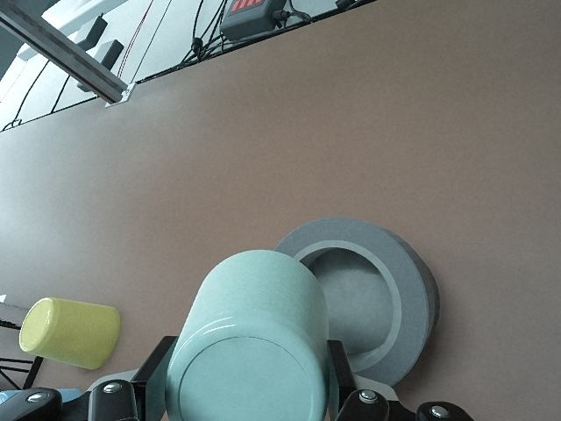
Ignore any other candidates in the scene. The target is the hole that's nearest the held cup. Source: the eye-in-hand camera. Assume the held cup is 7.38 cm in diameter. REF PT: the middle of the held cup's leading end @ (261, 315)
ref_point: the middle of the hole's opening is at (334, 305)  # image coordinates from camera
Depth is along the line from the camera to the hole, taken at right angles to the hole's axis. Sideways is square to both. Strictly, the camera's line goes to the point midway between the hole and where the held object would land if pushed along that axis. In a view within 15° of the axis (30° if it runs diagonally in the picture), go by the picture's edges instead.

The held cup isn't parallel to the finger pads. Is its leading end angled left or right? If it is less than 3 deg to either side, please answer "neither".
neither

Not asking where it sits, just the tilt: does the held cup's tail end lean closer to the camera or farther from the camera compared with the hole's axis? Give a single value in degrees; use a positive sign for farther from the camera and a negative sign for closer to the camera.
-20

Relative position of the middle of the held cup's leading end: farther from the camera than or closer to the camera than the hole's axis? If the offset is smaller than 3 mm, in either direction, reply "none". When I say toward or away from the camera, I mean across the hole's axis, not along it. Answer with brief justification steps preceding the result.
Leading end at (261, 315), hole at (334, 305)
Gap along the axis ≈ 52.6 mm
Pushed straight in, it lands at (299, 303)
Its miss has a component of 32.0 px farther from the camera
Scale that way ≈ 1.39 px/mm
Offset = 32.0 / 1.39 = 23.0 mm
Answer: Farther

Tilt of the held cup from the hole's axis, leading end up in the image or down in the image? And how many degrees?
Up, 19 deg

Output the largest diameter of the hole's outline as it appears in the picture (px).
120 px

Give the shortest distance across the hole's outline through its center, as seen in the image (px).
108 px

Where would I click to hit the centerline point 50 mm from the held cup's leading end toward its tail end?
(253, 358)

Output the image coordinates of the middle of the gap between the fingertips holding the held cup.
(253, 354)

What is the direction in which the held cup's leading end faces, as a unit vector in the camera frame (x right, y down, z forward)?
[0.02, -0.09, 1.00]

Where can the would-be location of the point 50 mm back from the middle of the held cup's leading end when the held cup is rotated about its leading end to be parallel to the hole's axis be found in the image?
(204, 333)
